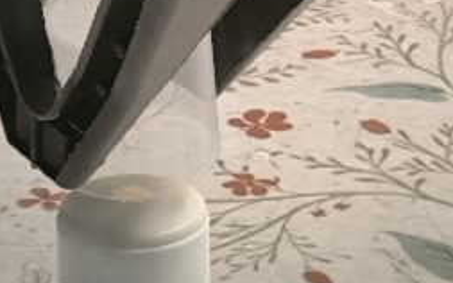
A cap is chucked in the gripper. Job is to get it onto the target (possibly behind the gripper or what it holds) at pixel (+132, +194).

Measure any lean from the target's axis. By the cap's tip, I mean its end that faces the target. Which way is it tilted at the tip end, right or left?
right
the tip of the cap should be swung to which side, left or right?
left
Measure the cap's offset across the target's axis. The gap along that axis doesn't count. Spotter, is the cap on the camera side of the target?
No
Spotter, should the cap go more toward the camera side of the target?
Yes
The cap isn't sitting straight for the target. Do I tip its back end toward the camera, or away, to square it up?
Away
